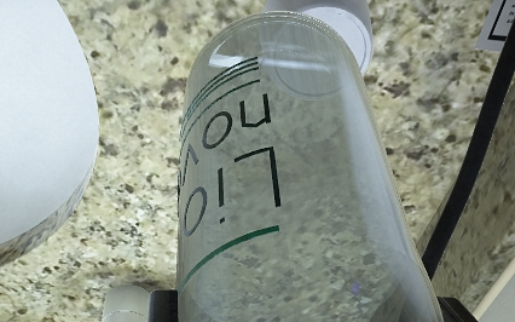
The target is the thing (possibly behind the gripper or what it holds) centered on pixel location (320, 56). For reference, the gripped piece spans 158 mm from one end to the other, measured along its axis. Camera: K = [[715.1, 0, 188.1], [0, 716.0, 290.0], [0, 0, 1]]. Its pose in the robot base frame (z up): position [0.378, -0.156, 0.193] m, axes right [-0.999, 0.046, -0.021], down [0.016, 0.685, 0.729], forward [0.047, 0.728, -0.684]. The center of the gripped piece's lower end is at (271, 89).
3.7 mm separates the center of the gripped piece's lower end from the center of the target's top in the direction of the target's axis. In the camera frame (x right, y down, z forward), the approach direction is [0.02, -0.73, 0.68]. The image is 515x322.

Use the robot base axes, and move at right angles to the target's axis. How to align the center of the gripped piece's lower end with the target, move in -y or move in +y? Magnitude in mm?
-y, 9 mm
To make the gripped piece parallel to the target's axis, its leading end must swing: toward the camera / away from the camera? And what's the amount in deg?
Away, 1°
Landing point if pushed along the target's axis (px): (270, 83)
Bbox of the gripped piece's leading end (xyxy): [187, 8, 356, 157]
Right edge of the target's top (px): (373, 44)
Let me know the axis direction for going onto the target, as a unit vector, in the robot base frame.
[0.00, 0.00, -1.00]
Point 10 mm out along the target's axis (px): (323, 72)
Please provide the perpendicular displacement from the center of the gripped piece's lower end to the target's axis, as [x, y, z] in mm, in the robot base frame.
[-15.2, -9.1, 0.0]
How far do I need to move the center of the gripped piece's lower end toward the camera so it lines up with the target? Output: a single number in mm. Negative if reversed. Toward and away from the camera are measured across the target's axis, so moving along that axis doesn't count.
6
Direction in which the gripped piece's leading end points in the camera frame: [0.00, -0.74, 0.67]
